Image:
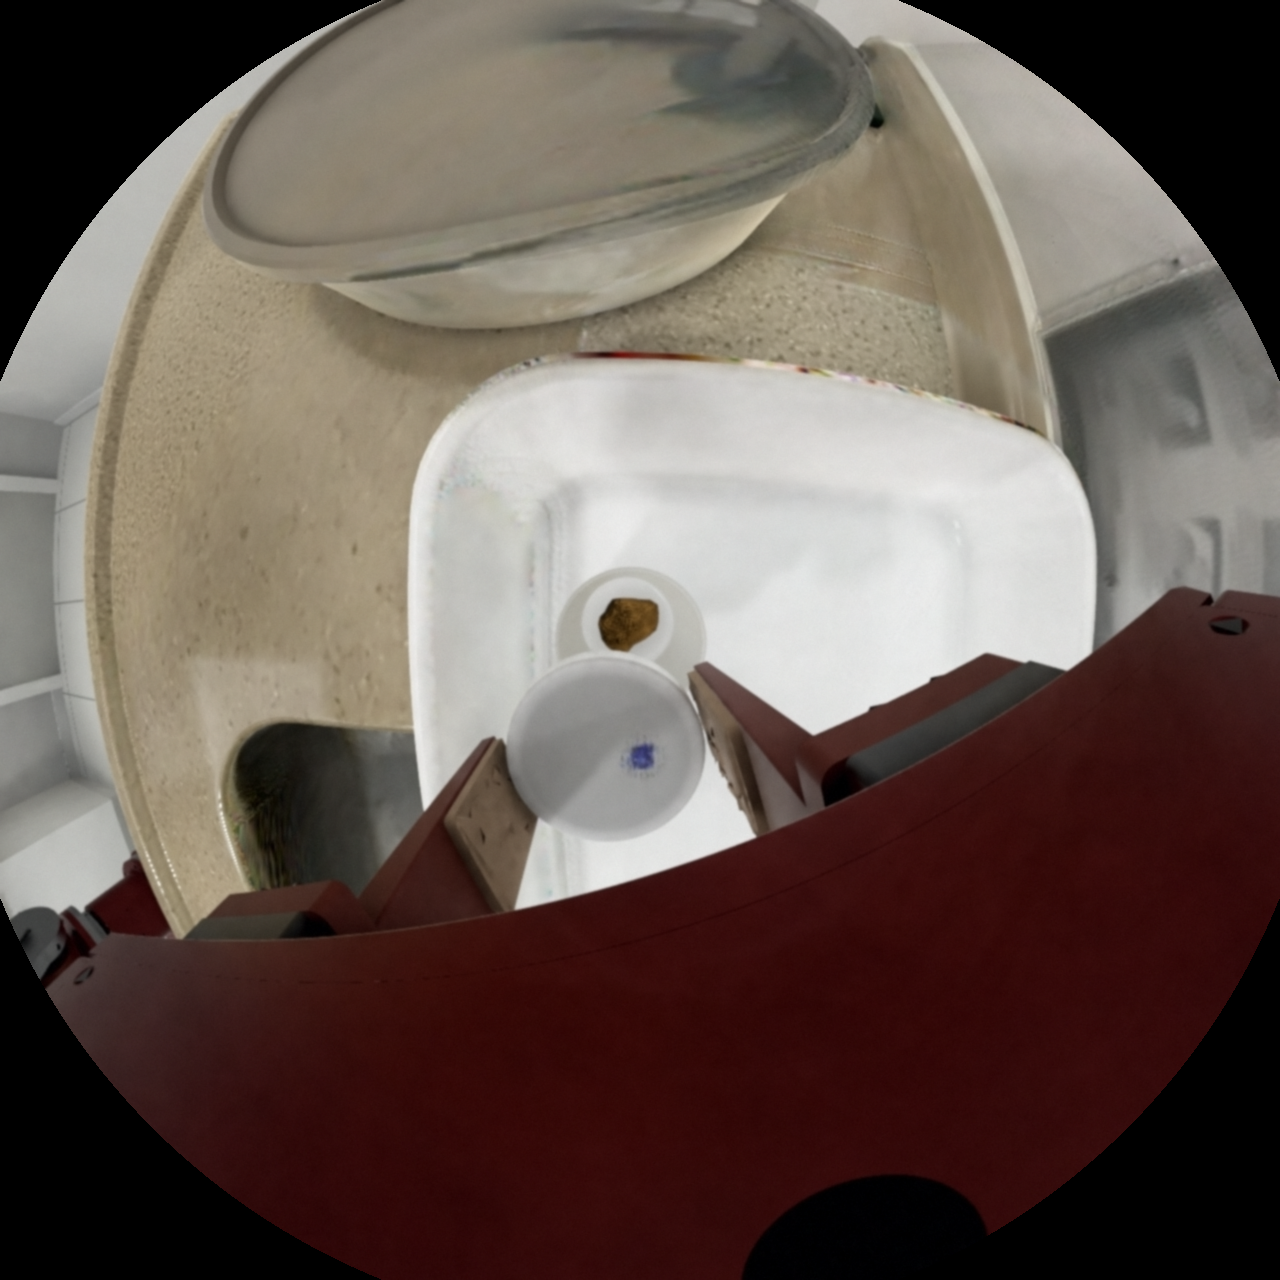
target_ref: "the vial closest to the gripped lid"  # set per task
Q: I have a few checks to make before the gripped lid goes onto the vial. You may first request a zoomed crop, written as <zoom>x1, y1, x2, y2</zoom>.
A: <zoom>350, 420, 790, 860</zoom>
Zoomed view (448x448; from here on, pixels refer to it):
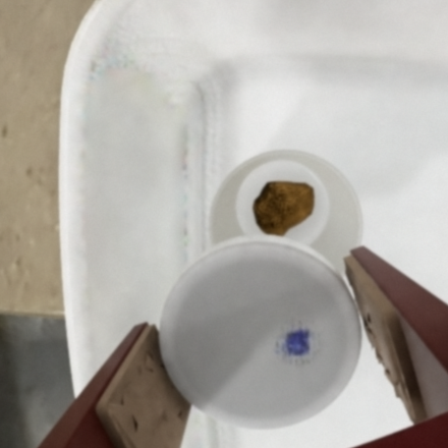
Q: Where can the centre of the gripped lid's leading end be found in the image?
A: (260, 329)
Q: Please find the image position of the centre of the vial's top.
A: (286, 228)
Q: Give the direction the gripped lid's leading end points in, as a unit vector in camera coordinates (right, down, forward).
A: [-0.05, -0.13, 0.99]
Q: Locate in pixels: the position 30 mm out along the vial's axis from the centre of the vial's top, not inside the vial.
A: (290, 251)
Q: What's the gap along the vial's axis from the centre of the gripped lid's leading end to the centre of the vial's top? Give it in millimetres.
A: Unclear when looking along the axis: probably 11 to 24 mm. A look from the side would help.
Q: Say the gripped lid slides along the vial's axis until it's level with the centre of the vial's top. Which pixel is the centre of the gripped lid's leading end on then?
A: (262, 306)
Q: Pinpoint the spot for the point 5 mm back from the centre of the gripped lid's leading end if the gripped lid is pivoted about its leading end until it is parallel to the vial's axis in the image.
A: (260, 337)
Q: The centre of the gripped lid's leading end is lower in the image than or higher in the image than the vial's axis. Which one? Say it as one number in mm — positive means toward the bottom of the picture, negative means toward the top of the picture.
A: +20
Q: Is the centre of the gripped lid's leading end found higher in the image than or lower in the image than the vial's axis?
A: Lower
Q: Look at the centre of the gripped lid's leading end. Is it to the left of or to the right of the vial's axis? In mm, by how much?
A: 6 mm left
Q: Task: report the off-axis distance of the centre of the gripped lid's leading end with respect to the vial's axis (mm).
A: 21
